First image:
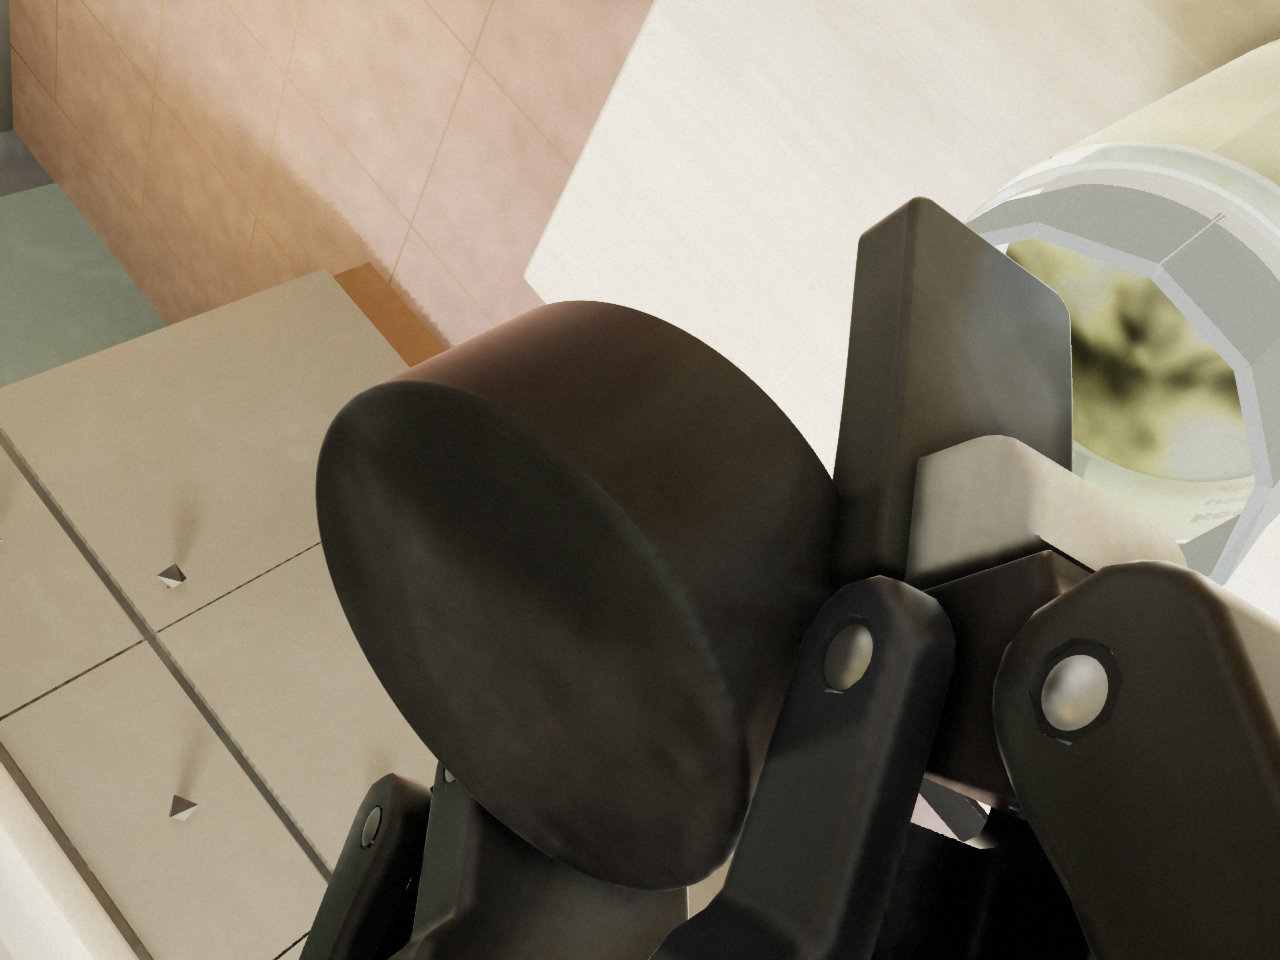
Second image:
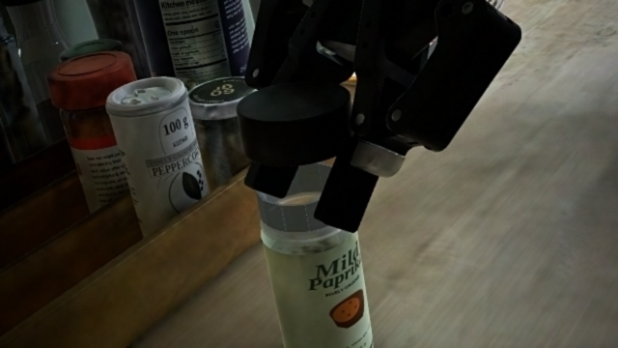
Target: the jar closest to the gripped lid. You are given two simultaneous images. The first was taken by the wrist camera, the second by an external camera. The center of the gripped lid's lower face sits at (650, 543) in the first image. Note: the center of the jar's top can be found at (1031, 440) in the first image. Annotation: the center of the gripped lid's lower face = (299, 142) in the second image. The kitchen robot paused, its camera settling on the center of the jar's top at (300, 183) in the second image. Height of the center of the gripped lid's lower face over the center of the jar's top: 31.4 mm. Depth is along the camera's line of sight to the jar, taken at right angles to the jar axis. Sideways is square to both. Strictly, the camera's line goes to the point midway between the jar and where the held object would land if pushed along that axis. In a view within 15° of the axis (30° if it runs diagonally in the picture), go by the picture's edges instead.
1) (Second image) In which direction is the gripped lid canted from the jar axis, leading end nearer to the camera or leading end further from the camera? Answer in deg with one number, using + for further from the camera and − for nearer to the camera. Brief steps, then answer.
If it were straight, the gripped lid would be seen about 65° from end-on
It's seen about 67° from end-on
Its tail end leans 67 - 65 = 2° further from the camera, so its leading end points nearer to the camera
Answer: -2
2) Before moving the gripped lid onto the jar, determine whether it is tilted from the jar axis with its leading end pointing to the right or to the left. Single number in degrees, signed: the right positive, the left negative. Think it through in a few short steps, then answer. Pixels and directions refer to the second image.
Leading end at (299, 142)
20 mm back along its center line: (293, 99)
If it were straight, that would be at (292, 100)
The difference has a component of 0.8 px to the right
At about 2.38 px/mm, that's 0.8 / 2.38 = 0.3 mm
Its tail end leans asin(0.3 / 20) = 1° that way, so its leading end points to the left
Answer: -1
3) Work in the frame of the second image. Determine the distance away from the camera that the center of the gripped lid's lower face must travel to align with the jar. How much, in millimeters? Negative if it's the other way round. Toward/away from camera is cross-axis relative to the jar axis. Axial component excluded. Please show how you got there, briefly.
The second image: leading end at (299, 142), jar at (300, 183)
The first image: leading end at (650, 543), jar at (1031, 440)
Let g be the gap along the axis, d the offset away from the second image's camera, and s the offset to the right in the second image
s ≈ 2.4 mm
In the second image it looks 17.2 mm out along the axis: 0.88 g + 0.47 d = 17.2
In the first image it looks 31.3 mm out along the axis: 0.57 g - 0.52 d + 0.64 s = 31.3
Solving: g = 31.6 mm, d = -22.6 mm
Answer: +22.6
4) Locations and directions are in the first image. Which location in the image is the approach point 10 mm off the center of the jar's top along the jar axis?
(983, 483)
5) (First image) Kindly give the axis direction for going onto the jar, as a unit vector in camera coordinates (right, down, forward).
[0.66, -0.41, 0.63]
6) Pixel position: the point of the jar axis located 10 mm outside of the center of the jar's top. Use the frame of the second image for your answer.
(297, 164)
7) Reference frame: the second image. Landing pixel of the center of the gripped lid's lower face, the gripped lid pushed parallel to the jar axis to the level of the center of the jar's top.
(309, 205)
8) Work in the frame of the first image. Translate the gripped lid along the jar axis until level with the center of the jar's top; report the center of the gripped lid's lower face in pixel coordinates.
(834, 417)
